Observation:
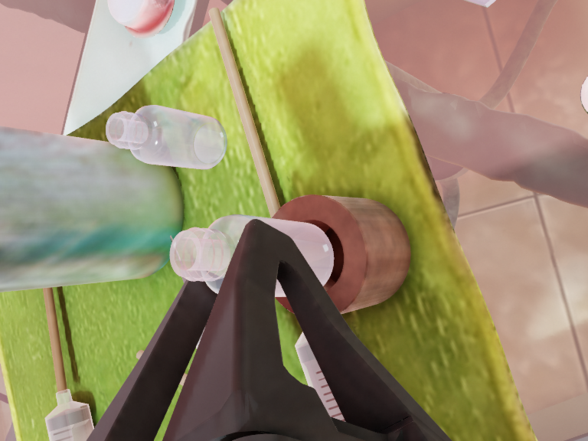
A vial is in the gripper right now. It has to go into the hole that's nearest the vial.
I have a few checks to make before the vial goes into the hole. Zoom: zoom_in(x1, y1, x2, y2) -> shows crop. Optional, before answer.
zoom_in(110, 150, 380, 420)
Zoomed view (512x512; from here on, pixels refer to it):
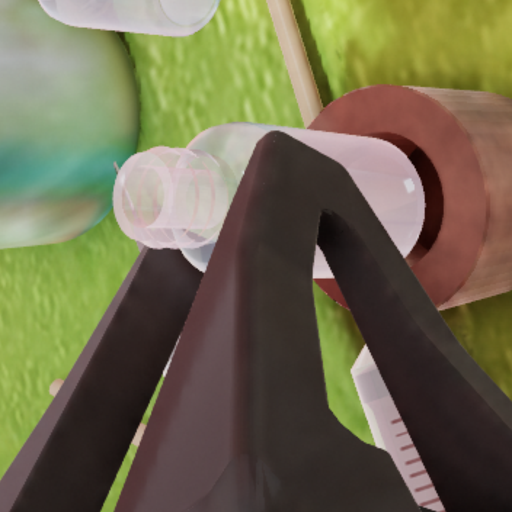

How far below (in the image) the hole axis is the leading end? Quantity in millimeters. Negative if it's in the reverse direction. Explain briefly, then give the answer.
Leading end at [373, 207], hole at [380, 202]
Gap along the axis ≈ 1.6 mm
Pushed straight in, it lands at [378, 206]
Its miss has a component of 3.8 px down in the image
Scale that way ≈ 5.84 px/mm
Offset = 3.8 / 5.84 = 0.7 mm
Answer: 0.7

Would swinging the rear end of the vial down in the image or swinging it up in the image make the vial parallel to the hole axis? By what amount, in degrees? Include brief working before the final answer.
Leading end at [373, 207]
50 mm back along its center line: [153, 196]
If it were straight, that would be at [177, 227]
The difference has a component of 33.1 px up in the image
At about 7.46 px/mm, that's 33.1 / 7.46 = 4.4 mm
Its rear end leans asin(4.4 / 50) = 5° that way, so its leading end points down in the image
Answer: 5° down

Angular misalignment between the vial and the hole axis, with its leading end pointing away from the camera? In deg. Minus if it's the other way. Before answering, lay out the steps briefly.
If it were straight, the vial would be seen about 32° from end-on
It's seen about 37° from end-on
Its rear end leans 37 - 32 = 5° away from the camera, so its leading end points toward the camera
Answer: -5

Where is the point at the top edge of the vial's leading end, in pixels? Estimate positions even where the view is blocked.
[370, 141]

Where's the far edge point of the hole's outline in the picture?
[321, 208]

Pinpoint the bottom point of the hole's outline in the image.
[387, 274]

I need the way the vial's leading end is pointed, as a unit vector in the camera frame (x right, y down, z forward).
[0.61, 0.08, 0.79]

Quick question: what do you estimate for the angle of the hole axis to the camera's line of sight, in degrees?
31

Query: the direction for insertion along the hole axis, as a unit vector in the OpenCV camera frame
[0.54, 0.00, 0.84]

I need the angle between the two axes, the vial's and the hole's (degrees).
7
